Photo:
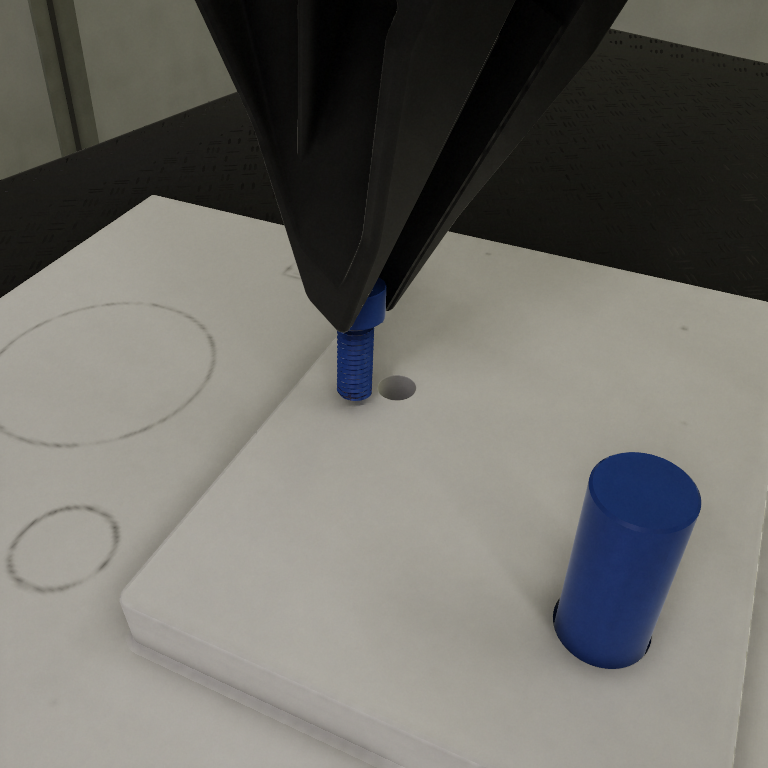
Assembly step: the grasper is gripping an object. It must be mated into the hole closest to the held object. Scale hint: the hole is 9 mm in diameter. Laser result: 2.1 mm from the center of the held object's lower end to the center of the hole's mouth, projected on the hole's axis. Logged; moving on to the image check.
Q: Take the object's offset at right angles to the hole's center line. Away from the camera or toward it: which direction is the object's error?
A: Toward the camera.
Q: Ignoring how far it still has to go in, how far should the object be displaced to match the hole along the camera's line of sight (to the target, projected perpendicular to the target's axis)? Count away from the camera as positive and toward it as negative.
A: +3.5 mm
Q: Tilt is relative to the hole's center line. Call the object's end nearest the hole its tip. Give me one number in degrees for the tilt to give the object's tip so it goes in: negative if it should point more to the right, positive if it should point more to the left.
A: -2°
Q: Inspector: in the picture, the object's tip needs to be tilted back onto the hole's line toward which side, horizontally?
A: Right
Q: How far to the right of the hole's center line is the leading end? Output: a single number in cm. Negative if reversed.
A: -1.00
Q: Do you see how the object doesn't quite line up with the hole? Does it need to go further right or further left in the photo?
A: It needs to go further right.
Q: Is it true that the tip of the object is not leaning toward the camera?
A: No
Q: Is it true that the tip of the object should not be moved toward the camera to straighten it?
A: Yes
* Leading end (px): x=354, y=391
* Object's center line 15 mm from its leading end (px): x=355, y=336
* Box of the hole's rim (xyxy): [378, 375, 415, 399]
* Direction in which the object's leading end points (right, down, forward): [-0.03, 0.82, 0.57]
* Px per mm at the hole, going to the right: 4.2
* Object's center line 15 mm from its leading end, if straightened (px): x=352, y=339
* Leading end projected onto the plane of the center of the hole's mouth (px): x=354, y=397
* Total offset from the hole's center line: 1.06 cm
